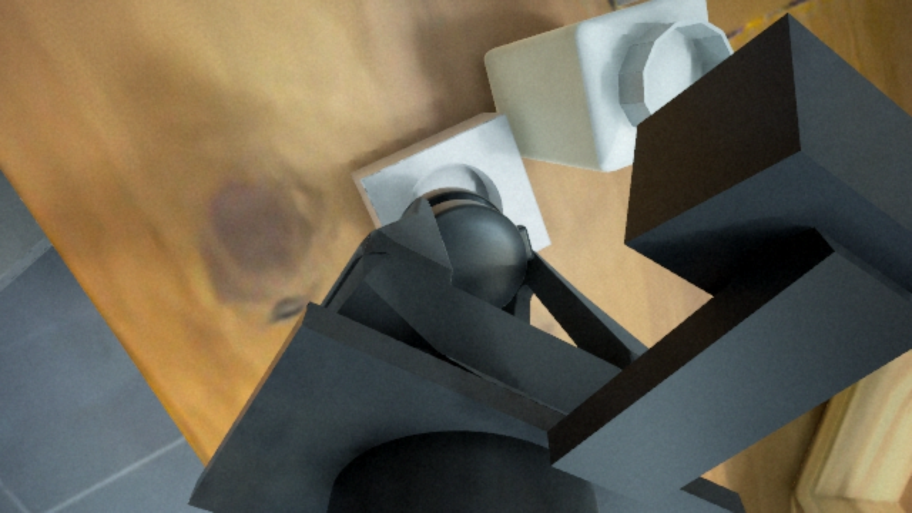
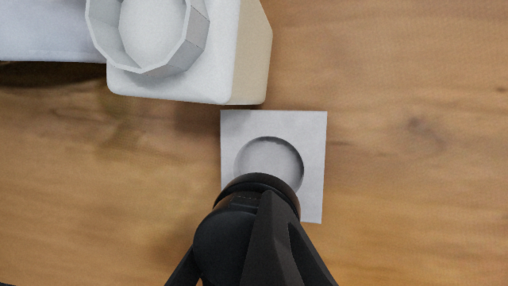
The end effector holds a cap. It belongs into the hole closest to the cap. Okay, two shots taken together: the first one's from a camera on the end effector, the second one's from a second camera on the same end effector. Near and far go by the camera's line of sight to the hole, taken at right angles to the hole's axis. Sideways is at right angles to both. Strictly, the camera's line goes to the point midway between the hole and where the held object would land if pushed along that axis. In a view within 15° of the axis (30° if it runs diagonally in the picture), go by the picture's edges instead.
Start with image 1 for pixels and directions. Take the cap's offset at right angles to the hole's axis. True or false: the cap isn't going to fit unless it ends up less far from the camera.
False
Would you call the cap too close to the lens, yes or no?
Yes
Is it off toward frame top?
No
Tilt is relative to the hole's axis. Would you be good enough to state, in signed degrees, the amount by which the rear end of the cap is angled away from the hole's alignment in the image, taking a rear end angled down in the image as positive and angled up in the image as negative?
+6°
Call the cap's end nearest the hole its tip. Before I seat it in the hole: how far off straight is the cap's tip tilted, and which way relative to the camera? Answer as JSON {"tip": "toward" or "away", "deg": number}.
{"tip": "away", "deg": 3}
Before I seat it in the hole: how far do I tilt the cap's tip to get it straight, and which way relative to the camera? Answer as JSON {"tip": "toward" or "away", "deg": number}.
{"tip": "toward", "deg": 3}
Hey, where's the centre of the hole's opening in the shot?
(456, 214)
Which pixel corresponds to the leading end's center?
(449, 241)
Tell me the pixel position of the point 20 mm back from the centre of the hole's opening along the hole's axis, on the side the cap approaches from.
(471, 222)
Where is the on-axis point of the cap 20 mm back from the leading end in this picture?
(461, 256)
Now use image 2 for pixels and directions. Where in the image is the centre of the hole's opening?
(267, 171)
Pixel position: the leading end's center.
(258, 210)
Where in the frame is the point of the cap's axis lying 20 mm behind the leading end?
(251, 233)
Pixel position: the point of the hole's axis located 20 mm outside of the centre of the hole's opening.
(262, 180)
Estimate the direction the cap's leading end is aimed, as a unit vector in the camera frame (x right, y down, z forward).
[0.19, -0.26, 0.95]
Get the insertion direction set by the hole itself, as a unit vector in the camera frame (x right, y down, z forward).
[0.21, -0.15, 0.97]
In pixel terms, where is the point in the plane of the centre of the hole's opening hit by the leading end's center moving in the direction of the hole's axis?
(267, 191)
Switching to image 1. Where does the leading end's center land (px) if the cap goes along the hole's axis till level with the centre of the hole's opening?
(429, 227)
